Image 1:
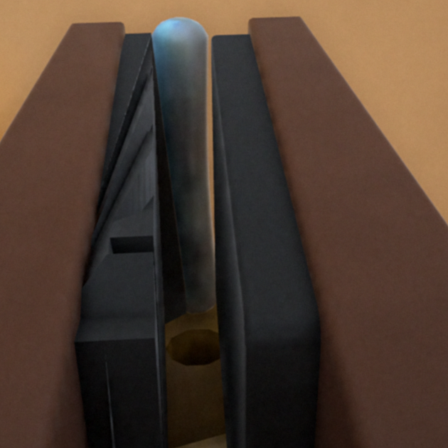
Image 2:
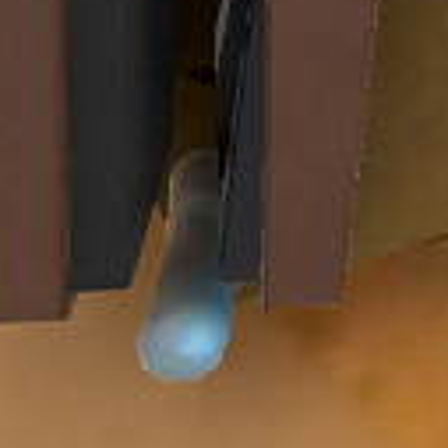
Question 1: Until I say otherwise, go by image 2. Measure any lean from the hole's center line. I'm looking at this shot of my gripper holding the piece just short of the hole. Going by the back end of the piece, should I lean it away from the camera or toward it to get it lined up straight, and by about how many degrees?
Away from the camera, 4°

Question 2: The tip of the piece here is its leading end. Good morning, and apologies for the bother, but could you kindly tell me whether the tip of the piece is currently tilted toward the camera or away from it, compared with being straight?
Away

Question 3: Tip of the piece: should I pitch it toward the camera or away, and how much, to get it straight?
Toward, 4°

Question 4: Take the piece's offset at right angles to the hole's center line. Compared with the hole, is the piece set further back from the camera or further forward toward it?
Further back

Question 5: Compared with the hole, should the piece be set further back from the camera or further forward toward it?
Further forward
